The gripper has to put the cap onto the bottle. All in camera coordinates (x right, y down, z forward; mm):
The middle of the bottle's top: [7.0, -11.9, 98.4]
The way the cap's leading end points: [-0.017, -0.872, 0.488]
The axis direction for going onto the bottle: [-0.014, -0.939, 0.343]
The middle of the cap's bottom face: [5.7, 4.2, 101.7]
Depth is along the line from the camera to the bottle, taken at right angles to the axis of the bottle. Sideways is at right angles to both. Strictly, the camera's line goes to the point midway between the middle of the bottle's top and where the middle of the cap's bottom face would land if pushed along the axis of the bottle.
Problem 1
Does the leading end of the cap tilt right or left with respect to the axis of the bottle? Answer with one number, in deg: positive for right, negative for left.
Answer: -0.9
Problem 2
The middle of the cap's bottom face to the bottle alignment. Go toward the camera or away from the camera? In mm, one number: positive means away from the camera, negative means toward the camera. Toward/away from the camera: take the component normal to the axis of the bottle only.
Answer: -8.5
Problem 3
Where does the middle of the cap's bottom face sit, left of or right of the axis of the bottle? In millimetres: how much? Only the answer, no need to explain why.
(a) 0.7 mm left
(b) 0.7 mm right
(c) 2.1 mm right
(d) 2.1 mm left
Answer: d
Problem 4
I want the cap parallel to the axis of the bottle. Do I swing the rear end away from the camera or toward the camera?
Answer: away
